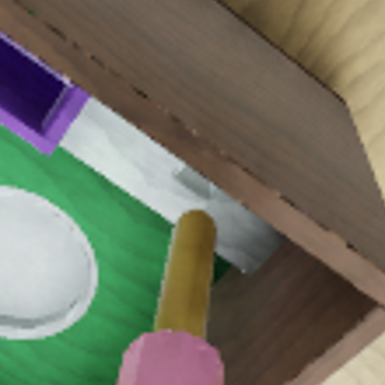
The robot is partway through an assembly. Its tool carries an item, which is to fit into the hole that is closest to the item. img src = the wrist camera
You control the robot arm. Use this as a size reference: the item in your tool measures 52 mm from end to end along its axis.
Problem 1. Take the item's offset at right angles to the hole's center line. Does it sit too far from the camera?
No.
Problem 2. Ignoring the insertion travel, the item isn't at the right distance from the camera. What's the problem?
It's too close to the camera.
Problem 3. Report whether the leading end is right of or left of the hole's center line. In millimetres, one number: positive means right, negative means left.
-0.8
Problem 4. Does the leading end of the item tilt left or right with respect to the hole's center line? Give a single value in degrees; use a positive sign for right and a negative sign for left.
2
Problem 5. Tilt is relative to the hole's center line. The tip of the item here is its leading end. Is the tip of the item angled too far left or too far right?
Too far right
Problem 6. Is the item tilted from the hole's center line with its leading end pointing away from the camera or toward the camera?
Toward
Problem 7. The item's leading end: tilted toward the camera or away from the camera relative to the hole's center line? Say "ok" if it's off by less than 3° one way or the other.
Toward
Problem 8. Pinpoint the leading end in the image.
(197, 216)
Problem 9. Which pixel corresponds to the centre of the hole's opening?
(206, 172)
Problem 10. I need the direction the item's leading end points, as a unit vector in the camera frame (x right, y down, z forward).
[0.15, -0.64, 0.75]
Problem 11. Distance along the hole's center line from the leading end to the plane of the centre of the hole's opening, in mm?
20.9 mm
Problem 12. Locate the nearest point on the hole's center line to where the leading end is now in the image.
(201, 230)
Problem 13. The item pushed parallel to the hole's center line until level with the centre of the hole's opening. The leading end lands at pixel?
(202, 159)
